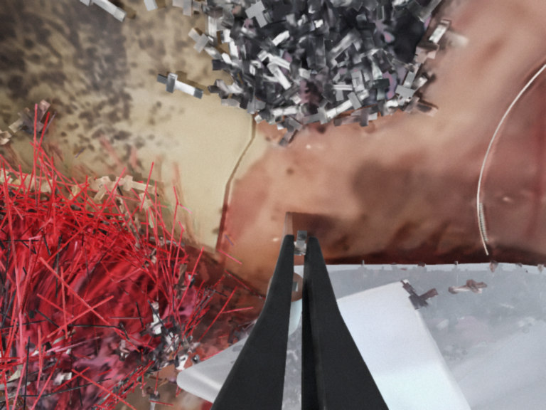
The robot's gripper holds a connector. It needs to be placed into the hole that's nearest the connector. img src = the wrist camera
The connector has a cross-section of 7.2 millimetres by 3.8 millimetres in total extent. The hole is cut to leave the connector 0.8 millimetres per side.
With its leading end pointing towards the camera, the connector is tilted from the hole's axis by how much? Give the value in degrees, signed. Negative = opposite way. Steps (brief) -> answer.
Leading end at [297, 253]
10 mm back along its center line: [299, 244]
If it were straight, that would be at [301, 235]
The difference has a component of 7.0 px towards the camera
At about 1.73 px/mm, that's 7.0 / 1.73 = 4.0 mm
Its tail end leans asin(4.0 / 10) = 24° that way, so its leading end points away from the camera
Answer: -24
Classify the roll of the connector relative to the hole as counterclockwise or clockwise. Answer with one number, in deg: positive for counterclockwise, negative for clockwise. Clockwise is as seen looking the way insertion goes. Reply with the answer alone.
-1
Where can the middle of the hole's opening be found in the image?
[288, 285]
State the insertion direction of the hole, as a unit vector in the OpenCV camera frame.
[-0.11, 0.79, 0.60]
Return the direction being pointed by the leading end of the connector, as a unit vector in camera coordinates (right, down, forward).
[-0.03, 0.49, 0.87]
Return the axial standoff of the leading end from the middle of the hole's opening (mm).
20.9
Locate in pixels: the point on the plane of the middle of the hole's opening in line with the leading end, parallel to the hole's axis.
[290, 286]
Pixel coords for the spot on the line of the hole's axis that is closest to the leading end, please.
[295, 252]
